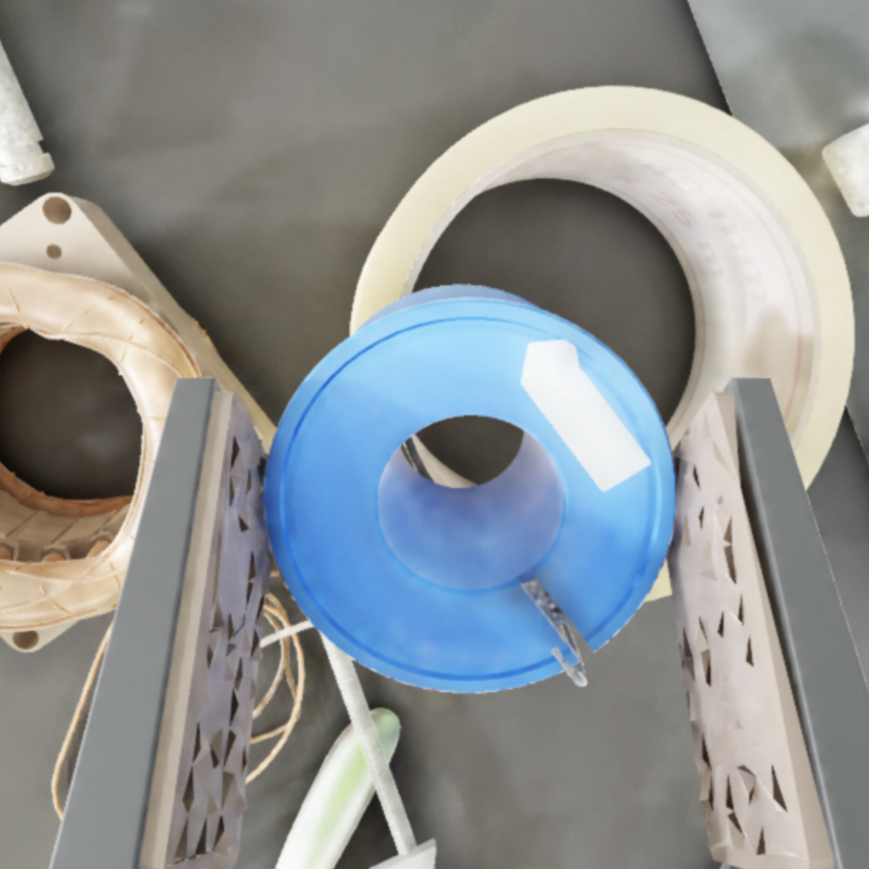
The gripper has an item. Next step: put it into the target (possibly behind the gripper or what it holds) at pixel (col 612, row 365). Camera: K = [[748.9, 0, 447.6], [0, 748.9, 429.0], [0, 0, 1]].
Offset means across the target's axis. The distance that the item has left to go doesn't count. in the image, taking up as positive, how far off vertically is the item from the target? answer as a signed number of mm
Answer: -9.9 mm
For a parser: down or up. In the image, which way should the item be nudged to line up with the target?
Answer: up
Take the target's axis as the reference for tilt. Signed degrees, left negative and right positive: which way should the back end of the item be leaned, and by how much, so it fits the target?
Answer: +6°
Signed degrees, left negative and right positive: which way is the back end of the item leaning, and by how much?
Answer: -6°
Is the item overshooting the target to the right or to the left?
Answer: left
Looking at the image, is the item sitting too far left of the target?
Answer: Yes
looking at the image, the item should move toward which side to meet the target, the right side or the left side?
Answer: the right side
